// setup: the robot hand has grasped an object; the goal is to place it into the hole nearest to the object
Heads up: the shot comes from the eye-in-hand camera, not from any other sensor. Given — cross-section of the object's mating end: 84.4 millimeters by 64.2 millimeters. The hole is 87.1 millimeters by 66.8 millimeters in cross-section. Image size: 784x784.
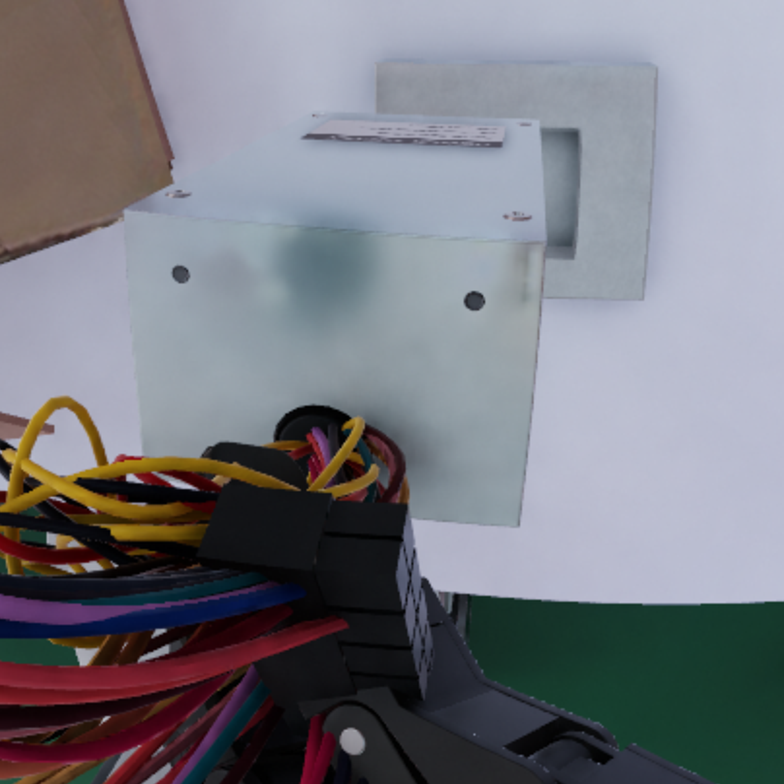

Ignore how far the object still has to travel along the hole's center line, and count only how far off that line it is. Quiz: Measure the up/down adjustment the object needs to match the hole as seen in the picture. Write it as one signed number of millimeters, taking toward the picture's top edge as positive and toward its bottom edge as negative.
-21.1 mm

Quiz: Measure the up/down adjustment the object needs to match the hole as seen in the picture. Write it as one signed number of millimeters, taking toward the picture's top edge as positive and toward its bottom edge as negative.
-21.1 mm

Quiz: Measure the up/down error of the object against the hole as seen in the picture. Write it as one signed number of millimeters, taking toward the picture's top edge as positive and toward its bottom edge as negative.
+21.1 mm

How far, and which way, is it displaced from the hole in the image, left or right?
21.8 mm left

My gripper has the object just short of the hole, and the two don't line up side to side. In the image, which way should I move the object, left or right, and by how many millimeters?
Right, 21.8 mm

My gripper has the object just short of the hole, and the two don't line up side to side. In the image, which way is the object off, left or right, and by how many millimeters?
Left, 21.8 mm
